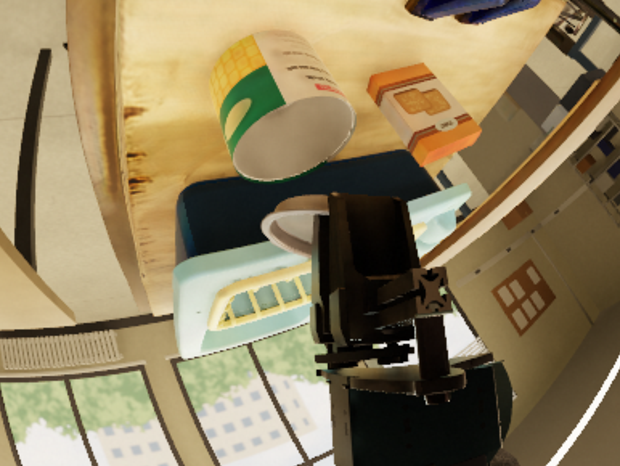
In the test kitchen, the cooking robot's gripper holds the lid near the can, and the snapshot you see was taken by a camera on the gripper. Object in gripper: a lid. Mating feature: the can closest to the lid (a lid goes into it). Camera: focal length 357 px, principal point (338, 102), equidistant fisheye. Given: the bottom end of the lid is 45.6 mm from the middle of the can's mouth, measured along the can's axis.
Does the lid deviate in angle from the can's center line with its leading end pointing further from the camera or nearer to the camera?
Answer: Further

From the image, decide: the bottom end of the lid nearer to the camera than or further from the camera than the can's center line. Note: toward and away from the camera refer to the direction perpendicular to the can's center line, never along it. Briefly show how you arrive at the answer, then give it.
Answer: Leading end at (338, 225), can at (296, 142)
Gap along the axis ≈ 45.6 mm
Pushed straight in, it lands at (298, 147)
Its miss has a component of 5.9 px further from the camera
Scale that way ≈ 1.07 px/mm
Offset = 5.9 / 1.07 = 5.5 mm
Final answer: Further

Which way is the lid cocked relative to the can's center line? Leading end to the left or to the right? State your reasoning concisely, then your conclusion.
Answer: Leading end at (338, 225)
10 mm back along its center line: (335, 245)
If it were straight, that would be at (348, 244)
The difference has a component of 12.6 px to the left
At about 2.31 px/mm, that's 12.6 / 2.31 = 5.5 mm
Its rear end leans asin(5.5 / 10) = 33° that way, so its leading end points to the right
Final answer: Right
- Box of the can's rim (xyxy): [234, 95, 352, 179]
